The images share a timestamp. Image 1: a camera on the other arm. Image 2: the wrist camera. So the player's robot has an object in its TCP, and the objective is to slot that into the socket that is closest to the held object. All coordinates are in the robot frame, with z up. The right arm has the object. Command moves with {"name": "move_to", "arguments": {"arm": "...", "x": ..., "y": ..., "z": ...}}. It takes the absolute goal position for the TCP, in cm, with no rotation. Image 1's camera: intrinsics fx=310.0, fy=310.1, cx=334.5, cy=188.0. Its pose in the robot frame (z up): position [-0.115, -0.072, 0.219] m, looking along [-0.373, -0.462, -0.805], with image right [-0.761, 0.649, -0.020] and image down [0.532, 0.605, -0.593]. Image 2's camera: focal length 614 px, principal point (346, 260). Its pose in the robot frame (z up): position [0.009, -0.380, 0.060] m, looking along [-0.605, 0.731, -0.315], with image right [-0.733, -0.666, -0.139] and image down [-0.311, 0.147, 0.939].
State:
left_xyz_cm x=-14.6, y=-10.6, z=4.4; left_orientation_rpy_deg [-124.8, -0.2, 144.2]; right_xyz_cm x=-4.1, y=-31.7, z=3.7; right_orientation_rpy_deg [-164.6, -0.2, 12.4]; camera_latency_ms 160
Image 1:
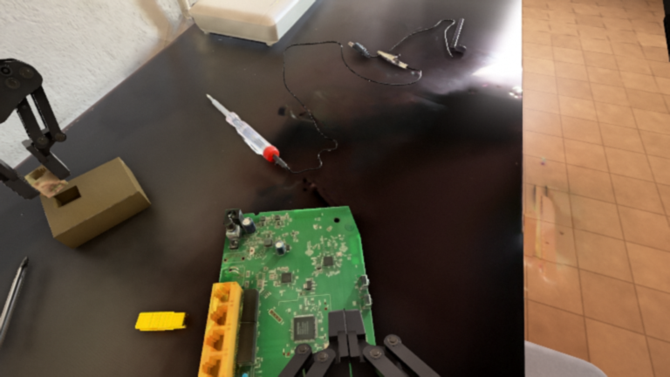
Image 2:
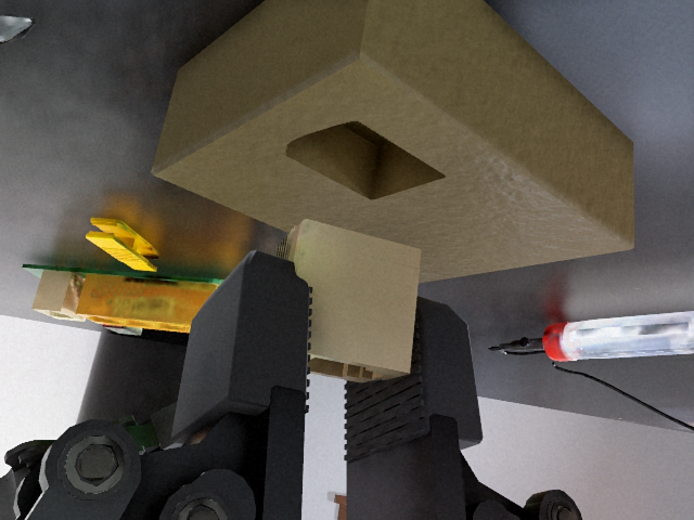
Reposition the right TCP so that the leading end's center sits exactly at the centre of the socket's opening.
{"name": "move_to", "arguments": {"arm": "right", "x": -4.1, "y": -31.7, "z": 2.4}}
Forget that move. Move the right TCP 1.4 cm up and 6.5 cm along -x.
{"name": "move_to", "arguments": {"arm": "right", "x": -10.6, "y": -31.7, "z": 5.1}}
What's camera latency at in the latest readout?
160 ms
